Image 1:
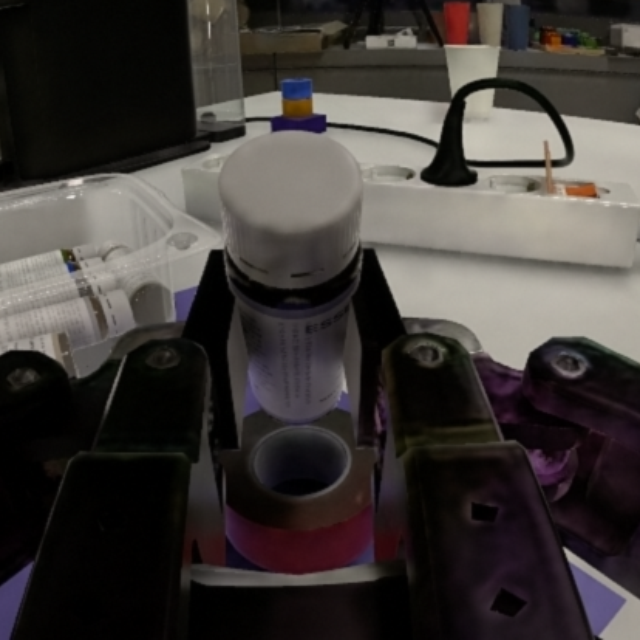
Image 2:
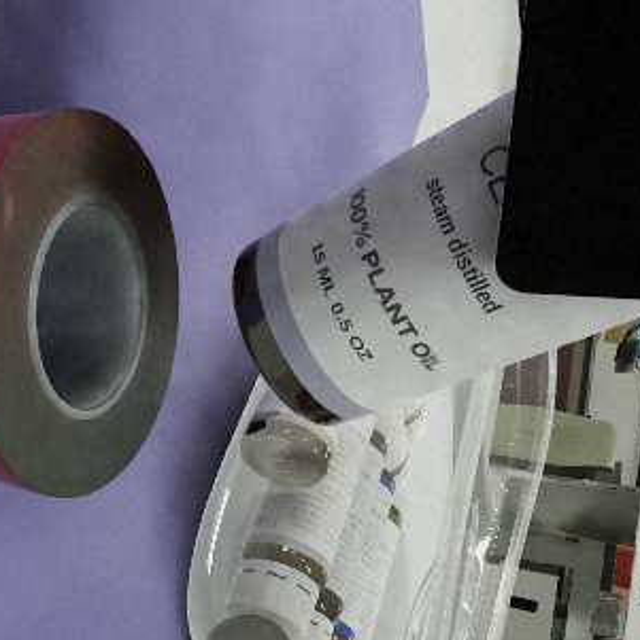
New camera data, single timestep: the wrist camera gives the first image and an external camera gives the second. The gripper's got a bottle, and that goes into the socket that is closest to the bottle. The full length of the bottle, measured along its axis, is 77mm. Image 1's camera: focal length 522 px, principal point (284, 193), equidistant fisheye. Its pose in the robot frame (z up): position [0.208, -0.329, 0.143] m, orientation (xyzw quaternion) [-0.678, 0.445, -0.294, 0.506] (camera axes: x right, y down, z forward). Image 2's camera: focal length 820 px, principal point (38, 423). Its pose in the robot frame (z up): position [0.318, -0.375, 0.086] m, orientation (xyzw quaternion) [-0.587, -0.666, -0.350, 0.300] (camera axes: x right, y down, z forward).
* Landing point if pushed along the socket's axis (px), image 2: (94, 325)
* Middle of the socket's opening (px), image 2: (93, 308)
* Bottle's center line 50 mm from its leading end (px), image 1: (294, 280)
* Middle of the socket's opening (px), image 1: (300, 459)
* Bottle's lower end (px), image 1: (297, 386)
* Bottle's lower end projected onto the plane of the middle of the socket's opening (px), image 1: (300, 454)
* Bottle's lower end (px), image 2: (289, 335)
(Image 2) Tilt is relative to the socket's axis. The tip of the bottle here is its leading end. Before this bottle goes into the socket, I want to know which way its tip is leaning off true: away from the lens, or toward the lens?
Away from the lens
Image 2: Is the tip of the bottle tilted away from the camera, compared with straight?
Yes
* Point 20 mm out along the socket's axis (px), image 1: (298, 410)
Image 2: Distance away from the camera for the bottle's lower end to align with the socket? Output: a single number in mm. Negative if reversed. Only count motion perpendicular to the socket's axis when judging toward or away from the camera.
-1
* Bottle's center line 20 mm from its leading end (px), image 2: (462, 255)
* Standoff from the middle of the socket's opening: 27 mm
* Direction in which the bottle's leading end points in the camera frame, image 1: [0.03, 0.69, 0.72]
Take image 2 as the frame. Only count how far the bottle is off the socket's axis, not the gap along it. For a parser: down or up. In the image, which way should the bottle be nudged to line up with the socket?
up
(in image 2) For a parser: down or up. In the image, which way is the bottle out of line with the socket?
down
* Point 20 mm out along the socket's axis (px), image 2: (235, 314)
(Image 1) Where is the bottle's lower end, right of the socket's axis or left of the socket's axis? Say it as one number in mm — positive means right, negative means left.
0
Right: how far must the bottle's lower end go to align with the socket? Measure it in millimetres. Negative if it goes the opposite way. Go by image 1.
0
